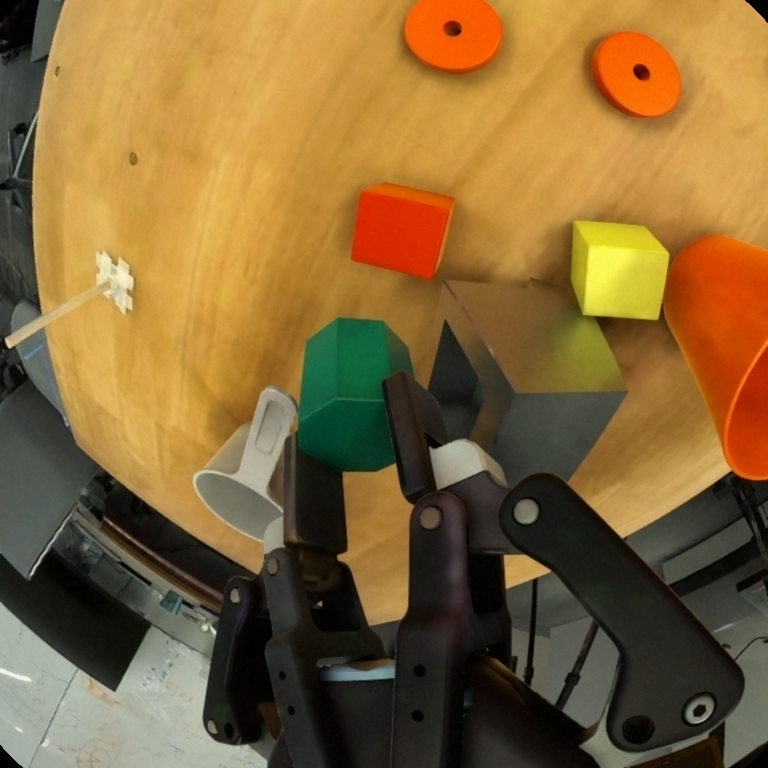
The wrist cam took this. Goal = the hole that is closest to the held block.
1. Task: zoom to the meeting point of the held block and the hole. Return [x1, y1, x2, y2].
[260, 240, 540, 520]
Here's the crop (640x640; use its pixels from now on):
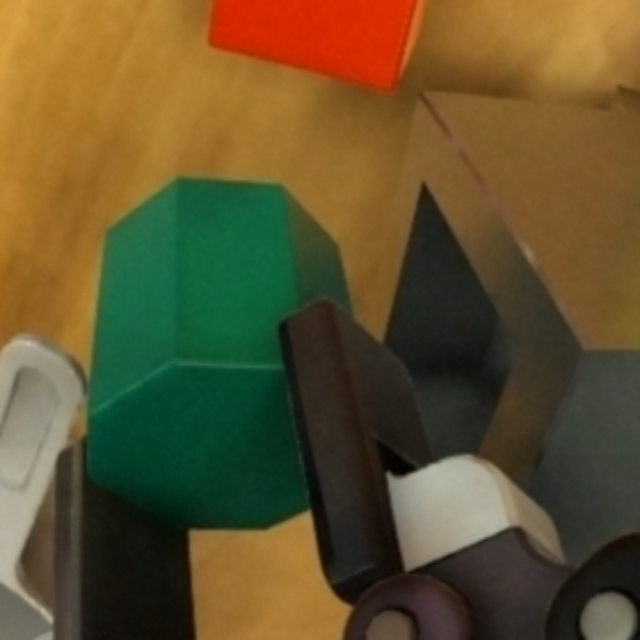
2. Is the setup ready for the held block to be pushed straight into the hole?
No. Swing the held block's back end 3° toward the bottom of the picture, pivoting on its leading end. Roll it 5° anticlockwise, as seen from its back end. Shift the held block 2 mm toward the viewer. Then push it straight in.
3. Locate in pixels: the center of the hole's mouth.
[431, 364]
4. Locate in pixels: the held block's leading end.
[345, 361]
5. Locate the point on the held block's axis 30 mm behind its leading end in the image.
[145, 352]
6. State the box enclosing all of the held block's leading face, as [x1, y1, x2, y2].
[319, 235, 380, 499]
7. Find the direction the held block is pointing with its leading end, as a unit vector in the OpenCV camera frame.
[0.98, 0.05, 0.17]
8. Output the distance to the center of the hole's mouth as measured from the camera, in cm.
12.8 cm
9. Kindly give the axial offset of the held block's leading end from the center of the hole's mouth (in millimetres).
13 mm
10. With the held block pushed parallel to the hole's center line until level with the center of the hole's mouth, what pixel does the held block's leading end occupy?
[426, 359]
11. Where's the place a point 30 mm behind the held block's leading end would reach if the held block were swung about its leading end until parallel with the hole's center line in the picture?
[144, 362]
